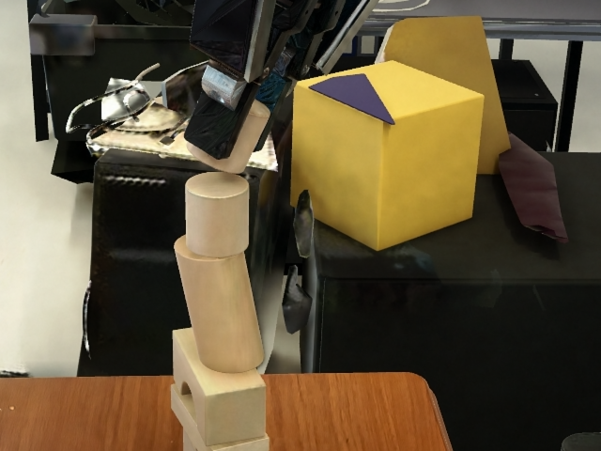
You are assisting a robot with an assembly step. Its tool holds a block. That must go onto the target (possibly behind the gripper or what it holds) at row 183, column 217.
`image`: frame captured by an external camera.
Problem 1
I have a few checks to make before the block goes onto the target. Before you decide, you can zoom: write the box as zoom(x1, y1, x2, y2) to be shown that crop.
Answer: zoom(150, 110, 270, 230)
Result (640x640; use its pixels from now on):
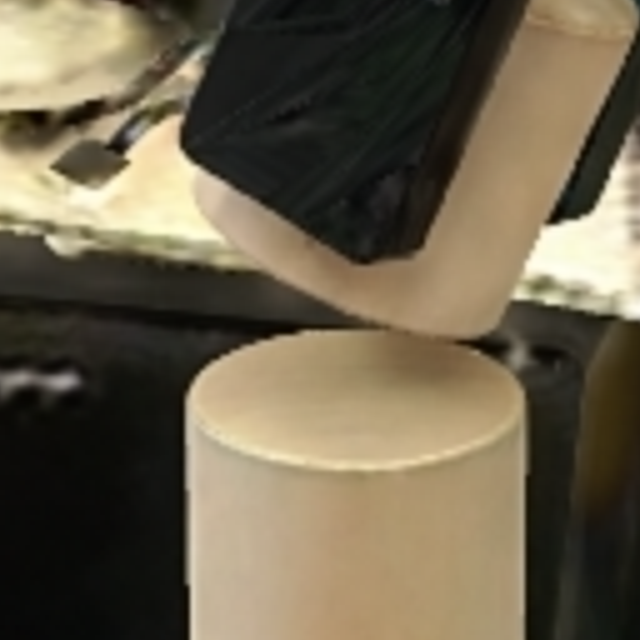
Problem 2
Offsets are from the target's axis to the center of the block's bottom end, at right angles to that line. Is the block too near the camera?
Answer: No
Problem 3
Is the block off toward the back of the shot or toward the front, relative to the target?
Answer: Toward the back
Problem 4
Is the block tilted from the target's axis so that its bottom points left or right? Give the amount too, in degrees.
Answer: 24° left
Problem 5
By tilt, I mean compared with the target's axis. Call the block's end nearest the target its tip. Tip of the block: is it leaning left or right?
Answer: Left.
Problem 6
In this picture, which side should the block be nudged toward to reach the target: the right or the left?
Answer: It should be nudged toward the right.
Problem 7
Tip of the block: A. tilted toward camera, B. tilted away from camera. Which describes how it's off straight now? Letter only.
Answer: A
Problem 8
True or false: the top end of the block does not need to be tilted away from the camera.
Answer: True
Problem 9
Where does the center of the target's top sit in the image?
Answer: (358, 392)
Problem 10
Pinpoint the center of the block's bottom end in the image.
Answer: (343, 254)
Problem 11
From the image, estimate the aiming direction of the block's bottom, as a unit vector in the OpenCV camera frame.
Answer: [-0.43, 0.84, 0.33]
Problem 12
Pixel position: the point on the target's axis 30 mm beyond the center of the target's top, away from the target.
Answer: (360, 55)
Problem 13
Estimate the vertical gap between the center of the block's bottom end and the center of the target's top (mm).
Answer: 8.0
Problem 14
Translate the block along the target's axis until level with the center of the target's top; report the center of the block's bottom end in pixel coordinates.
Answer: (343, 341)
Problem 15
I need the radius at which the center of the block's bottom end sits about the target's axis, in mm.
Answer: 11.1
